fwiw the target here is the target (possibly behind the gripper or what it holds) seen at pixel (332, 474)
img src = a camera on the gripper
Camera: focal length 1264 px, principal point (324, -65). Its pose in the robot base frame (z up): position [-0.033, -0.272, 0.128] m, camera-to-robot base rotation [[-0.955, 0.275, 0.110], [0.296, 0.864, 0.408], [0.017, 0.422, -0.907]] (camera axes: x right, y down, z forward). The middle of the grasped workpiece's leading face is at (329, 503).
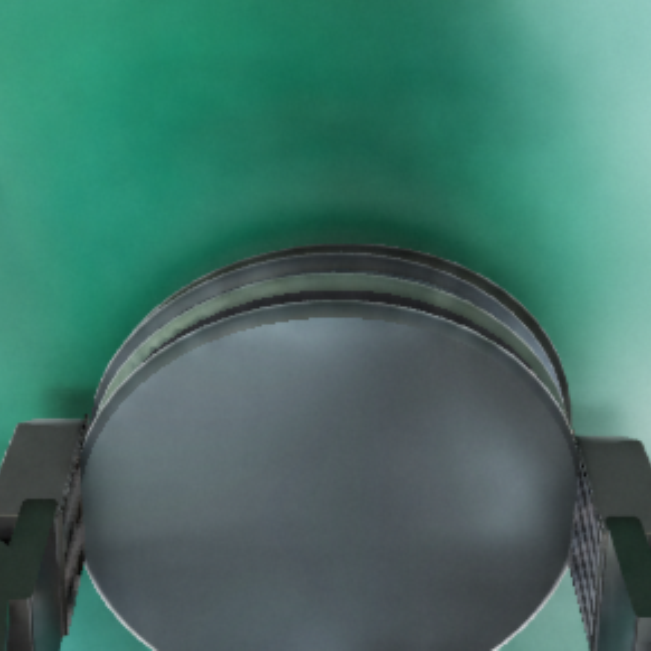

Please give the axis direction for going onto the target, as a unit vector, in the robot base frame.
[0.00, 0.00, -1.00]

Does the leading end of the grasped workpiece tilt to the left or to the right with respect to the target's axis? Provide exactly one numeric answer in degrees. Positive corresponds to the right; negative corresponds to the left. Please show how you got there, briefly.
Leading end at (329, 503)
10 mm back along its center line: (331, 570)
If it were straight, that would be at (330, 574)
The difference has a component of 0.6 px to the right
At about 8.47 px/mm, that's 0.6 / 8.47 = 0.1 mm
Its rear end leans asin(0.1 / 10) = 1° that way, so its leading end points to the left
Answer: -1

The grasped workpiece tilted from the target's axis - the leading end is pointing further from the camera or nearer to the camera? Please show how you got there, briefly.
If it were straight, the grasped workpiece would be seen about 49° from end-on
It's seen about 46° from end-on
Its rear end leans 49 - 46 = 3° nearer to the camera, so its leading end points further from the camera
Answer: Further

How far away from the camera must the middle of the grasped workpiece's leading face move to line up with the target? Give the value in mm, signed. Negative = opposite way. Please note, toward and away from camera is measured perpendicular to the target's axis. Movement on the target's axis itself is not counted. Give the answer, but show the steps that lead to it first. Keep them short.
Leading end at (329, 503), target at (332, 474)
Gap along the axis ≈ 7.0 mm
Pushed straight on, it lands at (328, 459)
Its miss has a component of 15.5 px nearer to the camera
Scale that way ≈ 5.57 px/mm
Offset = 15.5 / 5.57 = 2.8 mm
Answer: 2.8

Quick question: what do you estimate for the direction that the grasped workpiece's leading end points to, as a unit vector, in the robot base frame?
[0.02, 0.06, -1.00]

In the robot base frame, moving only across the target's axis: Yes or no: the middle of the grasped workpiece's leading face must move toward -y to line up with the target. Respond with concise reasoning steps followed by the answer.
Move to the right ≈ 0.5 mm, along [-0.96, 0.28, 0.00]
Move further from the camera ≈ 2.8 mm, along [0.28, 0.96, 0.00]
y: 0.5 × 0.28 + 2.8 × 0.96 = 2.8 mm
Answer: No

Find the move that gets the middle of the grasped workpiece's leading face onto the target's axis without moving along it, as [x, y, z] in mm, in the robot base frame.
[0.2, 2.8, 0.0]
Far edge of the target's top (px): (336, 638)
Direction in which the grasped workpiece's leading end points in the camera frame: [-0.02, -0.37, 0.93]
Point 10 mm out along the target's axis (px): (334, 539)
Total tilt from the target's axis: 3°
